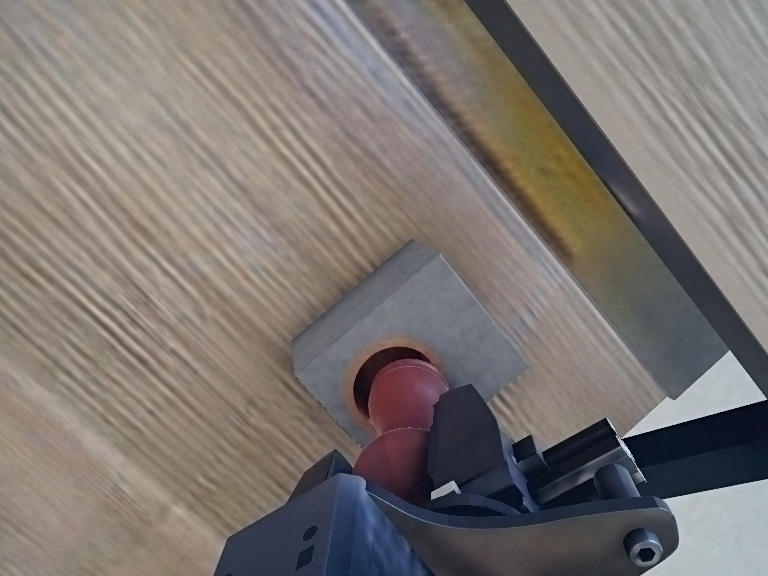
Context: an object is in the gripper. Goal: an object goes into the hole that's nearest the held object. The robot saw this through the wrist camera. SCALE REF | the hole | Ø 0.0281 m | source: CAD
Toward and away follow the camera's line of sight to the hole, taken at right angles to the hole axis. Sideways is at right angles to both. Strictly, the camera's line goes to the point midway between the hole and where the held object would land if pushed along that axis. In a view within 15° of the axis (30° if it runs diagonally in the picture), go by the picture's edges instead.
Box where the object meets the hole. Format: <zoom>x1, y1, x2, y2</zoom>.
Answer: <zoom>300, 330, 520, 550</zoom>
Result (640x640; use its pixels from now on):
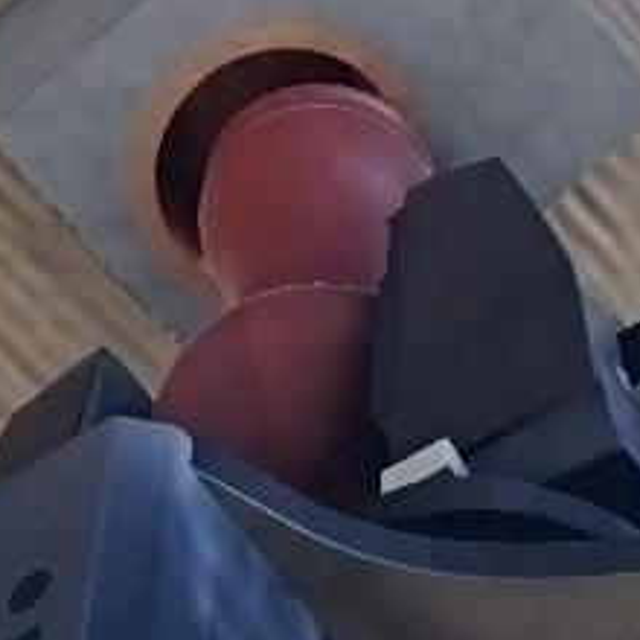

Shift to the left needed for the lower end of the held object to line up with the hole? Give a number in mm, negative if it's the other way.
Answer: 2.9

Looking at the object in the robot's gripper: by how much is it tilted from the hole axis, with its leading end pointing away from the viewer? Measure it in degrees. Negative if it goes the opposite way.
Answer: -3

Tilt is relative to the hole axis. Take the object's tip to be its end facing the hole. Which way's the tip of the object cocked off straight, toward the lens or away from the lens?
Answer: Toward

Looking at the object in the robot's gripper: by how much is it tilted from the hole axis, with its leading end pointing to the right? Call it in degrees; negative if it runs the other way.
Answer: 14

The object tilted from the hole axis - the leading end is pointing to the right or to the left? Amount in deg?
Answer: right, 14 deg

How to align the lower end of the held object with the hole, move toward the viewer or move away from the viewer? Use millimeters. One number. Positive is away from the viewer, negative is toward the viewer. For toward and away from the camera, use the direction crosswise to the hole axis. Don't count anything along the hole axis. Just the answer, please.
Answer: -1.7

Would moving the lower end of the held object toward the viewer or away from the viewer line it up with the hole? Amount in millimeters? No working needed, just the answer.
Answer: toward, 1.7 mm
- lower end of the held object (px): [319, 184]
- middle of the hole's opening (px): [281, 171]
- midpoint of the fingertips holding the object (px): [317, 351]
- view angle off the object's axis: 28 deg
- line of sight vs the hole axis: 22 deg
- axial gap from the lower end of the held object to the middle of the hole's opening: 4.4 mm
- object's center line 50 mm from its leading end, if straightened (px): [439, 382]
